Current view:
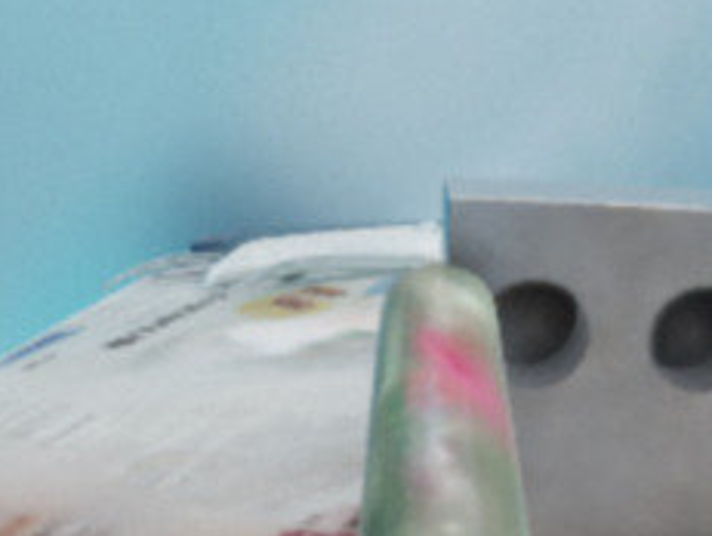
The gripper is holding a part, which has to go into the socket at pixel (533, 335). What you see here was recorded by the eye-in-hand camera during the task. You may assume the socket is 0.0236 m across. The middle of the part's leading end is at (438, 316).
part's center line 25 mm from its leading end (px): (439, 373)
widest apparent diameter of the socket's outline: 113 px
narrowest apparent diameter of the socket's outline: 108 px
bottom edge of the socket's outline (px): (533, 389)
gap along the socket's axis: 15 mm
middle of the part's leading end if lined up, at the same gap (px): (541, 354)
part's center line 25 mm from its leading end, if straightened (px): (440, 350)
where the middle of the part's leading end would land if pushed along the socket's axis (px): (436, 299)
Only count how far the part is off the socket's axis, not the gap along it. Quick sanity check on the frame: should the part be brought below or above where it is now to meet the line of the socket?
Below
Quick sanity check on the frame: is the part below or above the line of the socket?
Above
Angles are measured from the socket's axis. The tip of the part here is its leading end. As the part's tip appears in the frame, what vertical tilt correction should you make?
Tip tilted down
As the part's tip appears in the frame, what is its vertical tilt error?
Tip tilted up
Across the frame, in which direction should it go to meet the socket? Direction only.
right
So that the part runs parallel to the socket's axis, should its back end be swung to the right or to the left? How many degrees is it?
right, 1°
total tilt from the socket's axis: 9°
